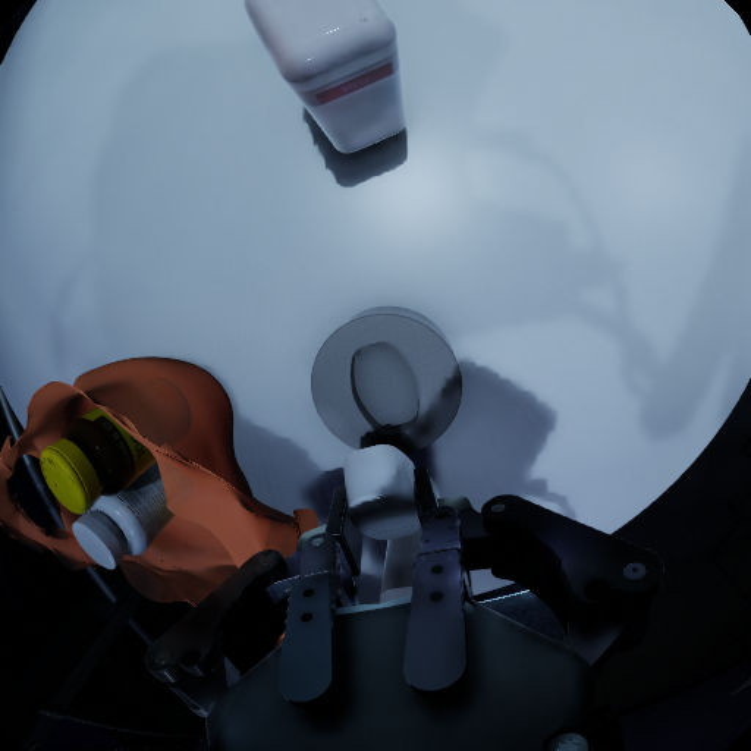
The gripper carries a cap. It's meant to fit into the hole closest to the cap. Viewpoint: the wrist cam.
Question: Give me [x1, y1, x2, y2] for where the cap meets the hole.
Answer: [230, 250, 560, 580]
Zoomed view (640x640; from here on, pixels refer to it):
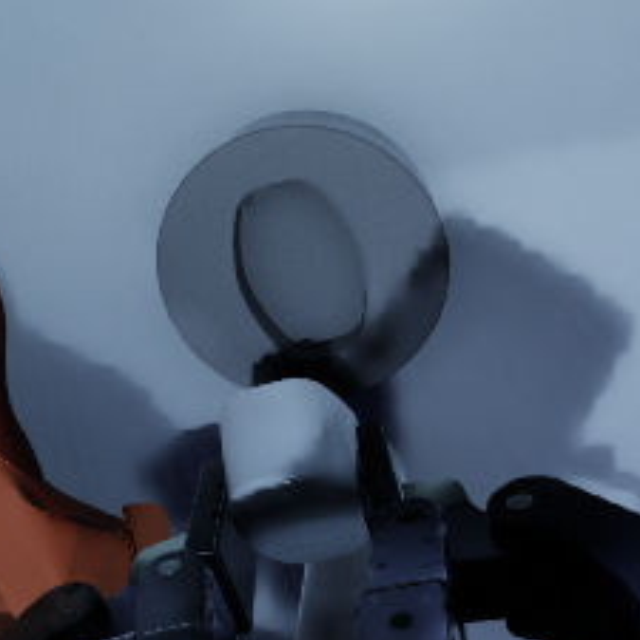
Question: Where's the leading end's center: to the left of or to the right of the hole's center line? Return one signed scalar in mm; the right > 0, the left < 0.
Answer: +5.9
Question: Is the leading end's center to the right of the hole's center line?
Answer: yes
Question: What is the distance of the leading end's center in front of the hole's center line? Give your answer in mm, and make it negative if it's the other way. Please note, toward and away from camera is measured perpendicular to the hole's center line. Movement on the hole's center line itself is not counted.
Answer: -26.6
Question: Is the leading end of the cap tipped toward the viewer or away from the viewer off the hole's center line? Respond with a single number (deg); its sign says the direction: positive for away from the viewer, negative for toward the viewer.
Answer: -22
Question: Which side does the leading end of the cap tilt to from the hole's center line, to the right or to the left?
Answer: left
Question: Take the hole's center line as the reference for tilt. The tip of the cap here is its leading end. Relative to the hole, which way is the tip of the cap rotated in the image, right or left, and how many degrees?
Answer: Left, 17 degrees
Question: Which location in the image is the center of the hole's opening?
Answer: (300, 273)
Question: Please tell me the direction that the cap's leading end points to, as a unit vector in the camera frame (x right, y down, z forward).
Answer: [-0.13, -0.67, 0.73]
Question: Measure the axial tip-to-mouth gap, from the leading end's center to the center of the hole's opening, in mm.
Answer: 34.0
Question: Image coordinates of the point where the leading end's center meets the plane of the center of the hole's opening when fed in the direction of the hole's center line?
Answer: (304, 368)
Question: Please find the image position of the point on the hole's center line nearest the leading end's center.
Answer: (286, 330)
